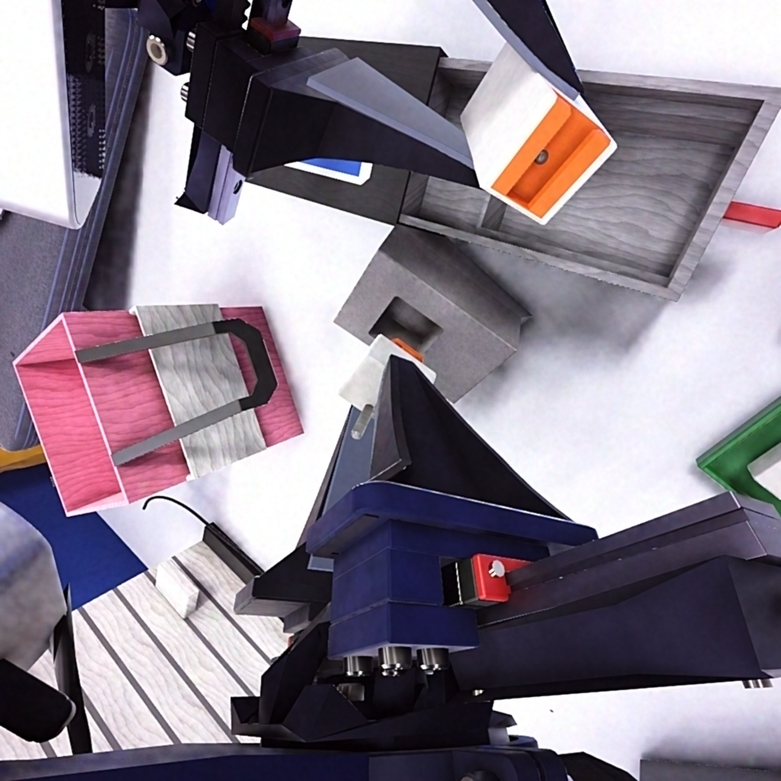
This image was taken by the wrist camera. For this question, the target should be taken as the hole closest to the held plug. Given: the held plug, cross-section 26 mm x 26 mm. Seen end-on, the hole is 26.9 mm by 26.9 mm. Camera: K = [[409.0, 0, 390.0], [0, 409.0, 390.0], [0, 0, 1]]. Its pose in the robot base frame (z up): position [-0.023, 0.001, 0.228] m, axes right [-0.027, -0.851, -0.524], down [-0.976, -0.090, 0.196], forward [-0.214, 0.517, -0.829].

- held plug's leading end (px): x=396, y=362
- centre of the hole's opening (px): x=404, y=331
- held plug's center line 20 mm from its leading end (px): x=380, y=395
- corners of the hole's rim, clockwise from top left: x=395, y=294, x=445, y=330, x=412, y=364, x=367, y=333
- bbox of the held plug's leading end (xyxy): [367, 334, 427, 388]
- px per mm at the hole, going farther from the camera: 1.7
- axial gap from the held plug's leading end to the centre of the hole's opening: 30.2 mm
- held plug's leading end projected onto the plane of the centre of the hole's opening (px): x=414, y=322
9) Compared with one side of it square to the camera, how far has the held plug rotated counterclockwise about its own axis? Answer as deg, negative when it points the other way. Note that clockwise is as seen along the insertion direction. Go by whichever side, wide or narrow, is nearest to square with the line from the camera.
-12.4
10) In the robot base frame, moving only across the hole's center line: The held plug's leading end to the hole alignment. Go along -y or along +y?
+y
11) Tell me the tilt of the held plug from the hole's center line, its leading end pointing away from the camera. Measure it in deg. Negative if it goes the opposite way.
0.3
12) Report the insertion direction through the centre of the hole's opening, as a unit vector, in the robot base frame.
[0.48, 0.19, -0.86]
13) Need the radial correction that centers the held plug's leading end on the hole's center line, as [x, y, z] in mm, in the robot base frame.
[-4.5, 5.8, -1.3]
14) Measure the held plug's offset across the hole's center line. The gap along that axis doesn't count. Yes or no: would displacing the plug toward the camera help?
No
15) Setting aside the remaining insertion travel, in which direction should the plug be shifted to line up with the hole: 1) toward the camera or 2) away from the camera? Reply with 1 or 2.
2
